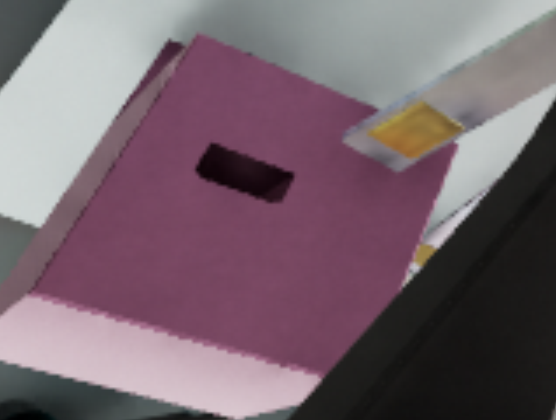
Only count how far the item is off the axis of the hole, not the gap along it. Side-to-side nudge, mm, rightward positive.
-8.0 mm
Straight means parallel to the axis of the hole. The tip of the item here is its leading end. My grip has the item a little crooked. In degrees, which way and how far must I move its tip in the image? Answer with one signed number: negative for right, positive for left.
-15.1°
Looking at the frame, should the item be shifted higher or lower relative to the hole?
Higher
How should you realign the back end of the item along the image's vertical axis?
Tilt it down
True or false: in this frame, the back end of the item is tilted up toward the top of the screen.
True
